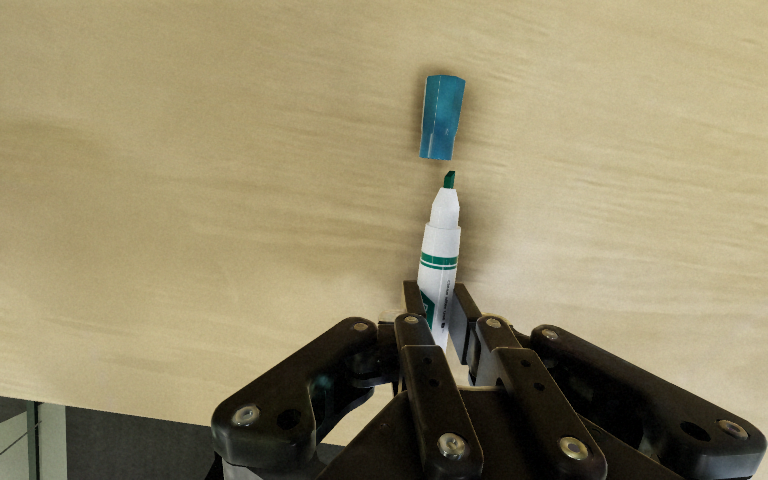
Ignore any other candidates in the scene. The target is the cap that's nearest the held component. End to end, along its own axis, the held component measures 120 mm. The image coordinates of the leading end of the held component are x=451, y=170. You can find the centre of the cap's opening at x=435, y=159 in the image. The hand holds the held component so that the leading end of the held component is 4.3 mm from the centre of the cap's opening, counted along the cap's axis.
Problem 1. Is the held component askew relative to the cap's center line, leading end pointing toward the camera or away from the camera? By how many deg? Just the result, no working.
toward, 1°

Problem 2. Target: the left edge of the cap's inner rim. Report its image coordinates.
x=420, y=157

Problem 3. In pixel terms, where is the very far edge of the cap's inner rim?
x=435, y=159

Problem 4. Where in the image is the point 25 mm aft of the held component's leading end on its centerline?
x=443, y=226

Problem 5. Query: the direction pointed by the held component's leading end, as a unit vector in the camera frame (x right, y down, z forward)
[0.09, -0.97, -0.25]

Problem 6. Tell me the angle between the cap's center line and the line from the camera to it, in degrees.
89°

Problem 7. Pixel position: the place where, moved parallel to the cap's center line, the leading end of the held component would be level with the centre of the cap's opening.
x=452, y=160

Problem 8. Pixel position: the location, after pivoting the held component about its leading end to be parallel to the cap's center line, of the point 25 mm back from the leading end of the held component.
x=443, y=226
